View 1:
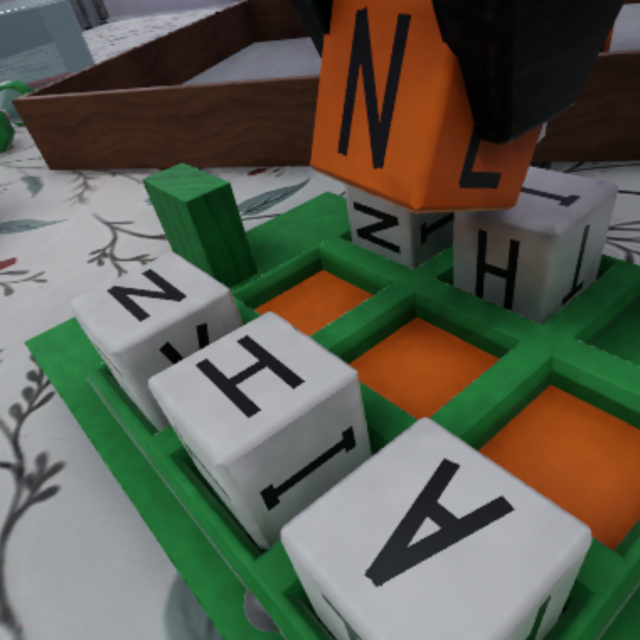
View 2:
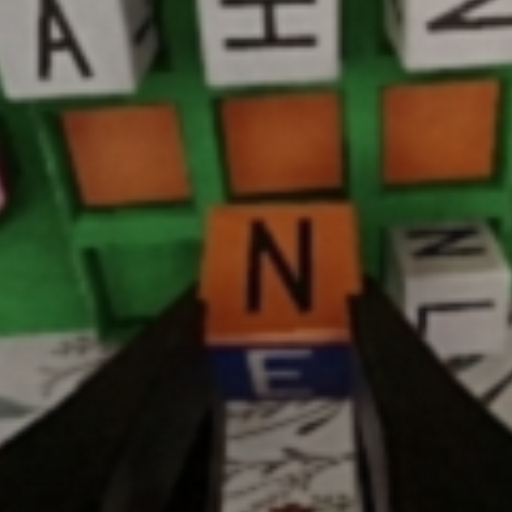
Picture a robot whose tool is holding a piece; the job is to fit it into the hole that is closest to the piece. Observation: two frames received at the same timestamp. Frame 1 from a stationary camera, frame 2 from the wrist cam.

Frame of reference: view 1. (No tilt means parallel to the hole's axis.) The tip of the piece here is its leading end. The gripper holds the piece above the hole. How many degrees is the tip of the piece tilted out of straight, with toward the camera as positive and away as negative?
+13°
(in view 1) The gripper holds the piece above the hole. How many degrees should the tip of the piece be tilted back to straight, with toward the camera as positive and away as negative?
-13°
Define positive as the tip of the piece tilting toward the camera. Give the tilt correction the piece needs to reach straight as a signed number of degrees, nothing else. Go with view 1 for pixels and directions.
-13
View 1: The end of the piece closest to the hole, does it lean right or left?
It leans left.
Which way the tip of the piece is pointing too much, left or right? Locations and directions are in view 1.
It points too much to the left.
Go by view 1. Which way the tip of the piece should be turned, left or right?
It should be turned to the right.
